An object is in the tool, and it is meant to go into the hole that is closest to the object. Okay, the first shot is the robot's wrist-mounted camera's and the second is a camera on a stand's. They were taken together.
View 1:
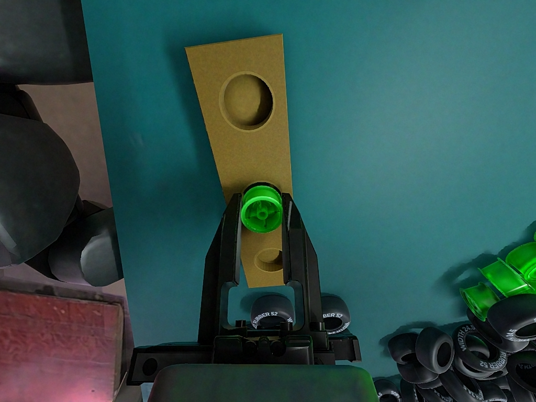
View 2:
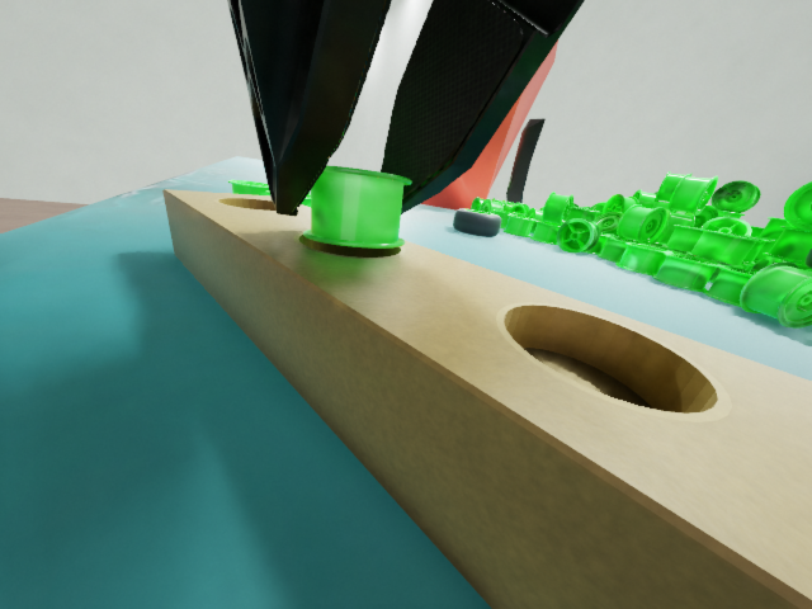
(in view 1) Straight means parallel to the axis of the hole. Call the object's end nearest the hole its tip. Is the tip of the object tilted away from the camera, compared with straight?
Yes
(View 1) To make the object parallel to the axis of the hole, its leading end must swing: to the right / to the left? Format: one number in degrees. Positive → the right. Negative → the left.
1
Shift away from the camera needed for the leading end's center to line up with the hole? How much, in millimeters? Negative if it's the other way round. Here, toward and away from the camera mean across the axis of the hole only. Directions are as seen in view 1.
-1.9
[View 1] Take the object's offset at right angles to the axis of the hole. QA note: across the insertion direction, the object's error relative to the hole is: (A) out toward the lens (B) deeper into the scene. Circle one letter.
B
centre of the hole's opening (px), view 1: (262, 199)
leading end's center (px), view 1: (262, 203)
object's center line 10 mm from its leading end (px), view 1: (262, 210)
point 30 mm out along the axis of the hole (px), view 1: (261, 228)
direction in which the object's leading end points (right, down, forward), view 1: [-0.03, -0.47, 0.88]
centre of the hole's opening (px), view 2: (351, 242)
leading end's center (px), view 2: (355, 239)
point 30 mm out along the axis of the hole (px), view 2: (361, 113)
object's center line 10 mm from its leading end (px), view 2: (357, 199)
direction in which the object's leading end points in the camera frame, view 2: [-0.11, 0.94, 0.33]
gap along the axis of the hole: 1.4 mm
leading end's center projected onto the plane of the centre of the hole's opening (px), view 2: (355, 244)
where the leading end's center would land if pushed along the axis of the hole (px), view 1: (262, 202)
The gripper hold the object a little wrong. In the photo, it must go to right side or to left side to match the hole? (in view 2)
Left side
